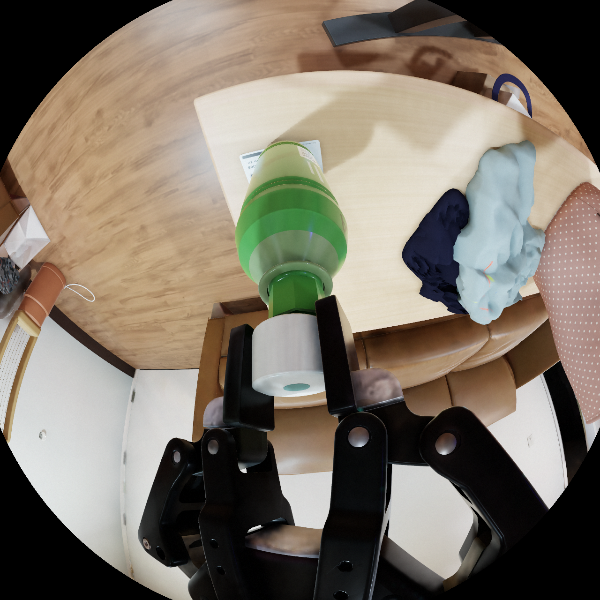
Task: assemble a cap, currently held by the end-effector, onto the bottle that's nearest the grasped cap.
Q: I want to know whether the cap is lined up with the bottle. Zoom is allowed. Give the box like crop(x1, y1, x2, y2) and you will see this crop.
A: crop(230, 270, 390, 430)
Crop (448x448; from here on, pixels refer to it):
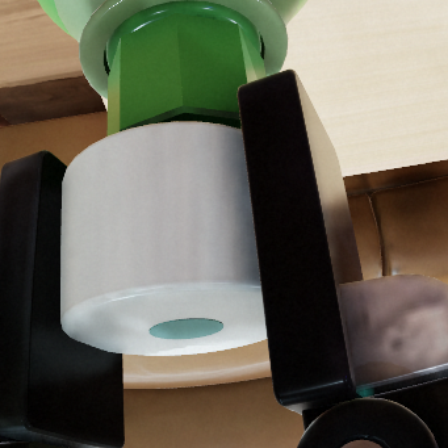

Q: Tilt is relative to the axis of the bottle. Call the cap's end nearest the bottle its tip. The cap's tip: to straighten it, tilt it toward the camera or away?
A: Away, by 2°.

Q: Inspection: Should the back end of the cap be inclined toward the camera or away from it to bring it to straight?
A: The back end should be inclined 2° toward the camera.

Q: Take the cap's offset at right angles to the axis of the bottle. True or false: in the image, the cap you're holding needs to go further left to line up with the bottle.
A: False

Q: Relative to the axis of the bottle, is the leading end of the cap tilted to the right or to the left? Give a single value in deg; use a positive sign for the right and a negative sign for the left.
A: -1

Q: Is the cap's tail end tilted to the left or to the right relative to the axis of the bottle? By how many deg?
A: 1° right

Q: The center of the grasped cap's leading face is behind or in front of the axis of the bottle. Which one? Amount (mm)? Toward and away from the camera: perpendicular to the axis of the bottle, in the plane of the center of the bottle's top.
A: 2.2 mm in front

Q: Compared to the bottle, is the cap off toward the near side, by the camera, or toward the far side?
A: Toward the near side, 2.2 mm.
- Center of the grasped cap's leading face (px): (174, 181)
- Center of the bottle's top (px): (192, 157)
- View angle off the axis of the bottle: 57°
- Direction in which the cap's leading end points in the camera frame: [-0.09, -0.79, 0.61]
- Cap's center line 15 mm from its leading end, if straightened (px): (180, 285)
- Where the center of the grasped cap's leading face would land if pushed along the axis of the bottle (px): (172, 150)
